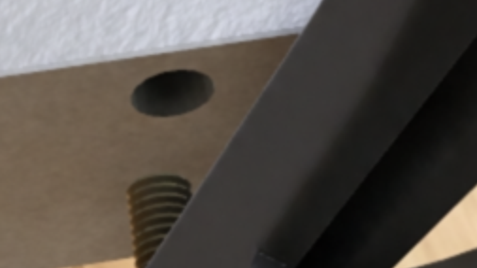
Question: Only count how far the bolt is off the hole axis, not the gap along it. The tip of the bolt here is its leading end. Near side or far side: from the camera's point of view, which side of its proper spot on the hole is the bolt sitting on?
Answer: Near side

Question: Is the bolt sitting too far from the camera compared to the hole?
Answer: No

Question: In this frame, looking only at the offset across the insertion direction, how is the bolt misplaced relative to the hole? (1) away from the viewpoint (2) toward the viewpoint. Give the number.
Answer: 2

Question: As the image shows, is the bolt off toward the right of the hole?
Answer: No

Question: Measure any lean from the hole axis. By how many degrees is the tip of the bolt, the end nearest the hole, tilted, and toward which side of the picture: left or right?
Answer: 3° to the right

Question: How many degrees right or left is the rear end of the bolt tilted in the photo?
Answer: 3° left.

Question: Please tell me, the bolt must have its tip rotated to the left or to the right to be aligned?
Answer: To the left.
